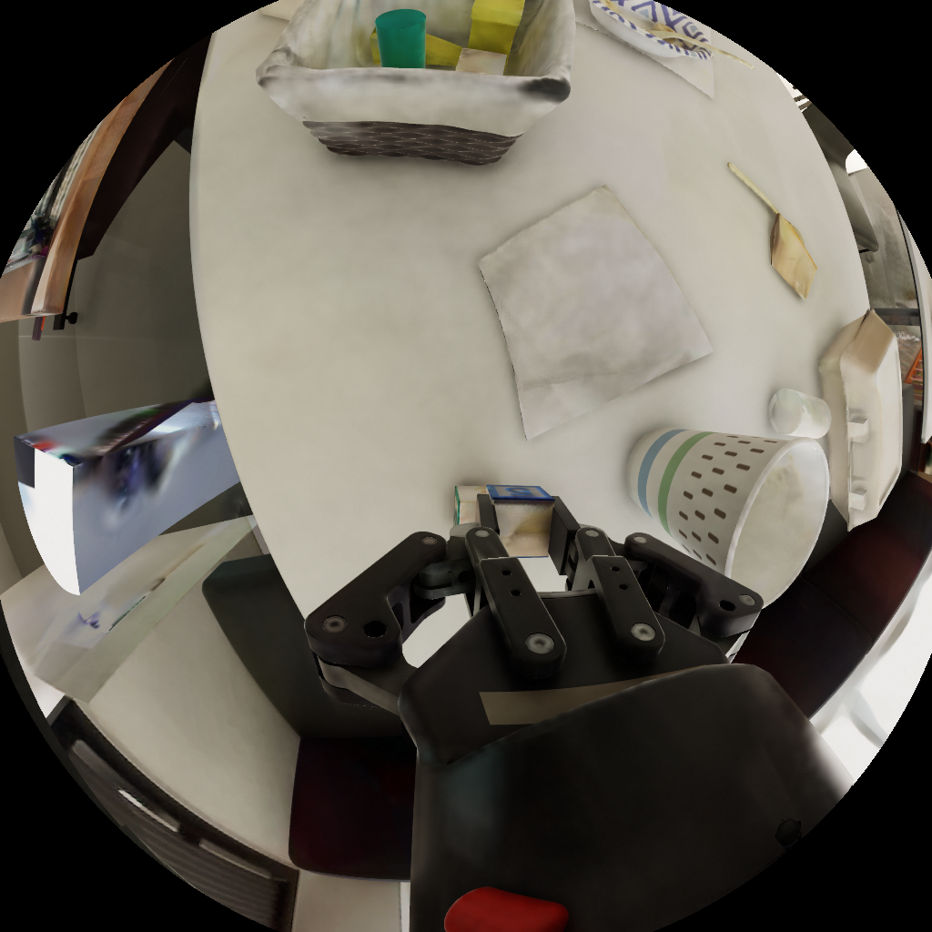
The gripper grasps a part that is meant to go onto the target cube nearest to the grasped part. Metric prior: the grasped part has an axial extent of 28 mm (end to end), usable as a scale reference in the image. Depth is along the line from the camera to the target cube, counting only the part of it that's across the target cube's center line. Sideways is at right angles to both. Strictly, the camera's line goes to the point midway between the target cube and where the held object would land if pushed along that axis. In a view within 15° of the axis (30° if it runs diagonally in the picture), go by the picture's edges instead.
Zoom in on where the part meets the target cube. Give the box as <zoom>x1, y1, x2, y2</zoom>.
<zoom>450, 400, 640, 590</zoom>
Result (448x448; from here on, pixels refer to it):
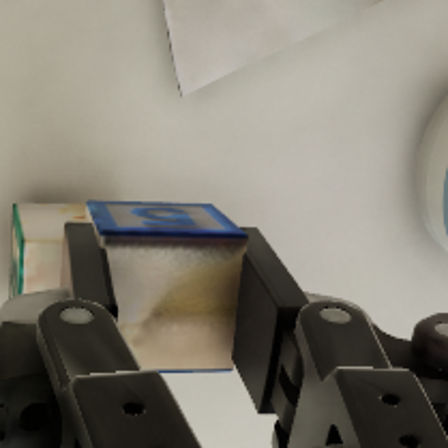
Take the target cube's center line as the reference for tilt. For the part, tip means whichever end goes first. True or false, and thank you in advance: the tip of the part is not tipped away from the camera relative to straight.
False
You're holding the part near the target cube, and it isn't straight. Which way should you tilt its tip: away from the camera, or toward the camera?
toward
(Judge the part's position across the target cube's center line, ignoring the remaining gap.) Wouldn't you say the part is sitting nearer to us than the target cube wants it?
Yes
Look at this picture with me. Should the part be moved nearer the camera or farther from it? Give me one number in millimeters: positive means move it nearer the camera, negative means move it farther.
-3 mm
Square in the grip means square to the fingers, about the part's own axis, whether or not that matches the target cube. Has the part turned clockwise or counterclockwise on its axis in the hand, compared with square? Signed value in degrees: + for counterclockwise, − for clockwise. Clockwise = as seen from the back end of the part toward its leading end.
0
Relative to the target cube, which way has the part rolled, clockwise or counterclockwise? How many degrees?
0°
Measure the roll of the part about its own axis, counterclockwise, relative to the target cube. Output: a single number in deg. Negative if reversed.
0
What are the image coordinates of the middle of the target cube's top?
(80, 299)
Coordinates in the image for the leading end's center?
(145, 263)
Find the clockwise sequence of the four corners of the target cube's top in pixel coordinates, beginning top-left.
(19, 240), (146, 241), (135, 353), (15, 355)
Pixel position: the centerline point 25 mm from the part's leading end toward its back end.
(166, 299)
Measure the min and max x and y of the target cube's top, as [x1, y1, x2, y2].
[15, 240, 146, 355]
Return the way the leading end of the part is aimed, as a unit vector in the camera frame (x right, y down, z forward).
[-0.04, -0.15, 0.99]
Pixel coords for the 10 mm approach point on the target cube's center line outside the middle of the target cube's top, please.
(86, 318)
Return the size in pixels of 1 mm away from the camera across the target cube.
3.9
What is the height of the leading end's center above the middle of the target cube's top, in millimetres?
4 mm
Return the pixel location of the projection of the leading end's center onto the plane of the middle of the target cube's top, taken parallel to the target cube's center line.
(141, 256)
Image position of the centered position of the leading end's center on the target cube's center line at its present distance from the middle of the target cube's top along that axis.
(82, 307)
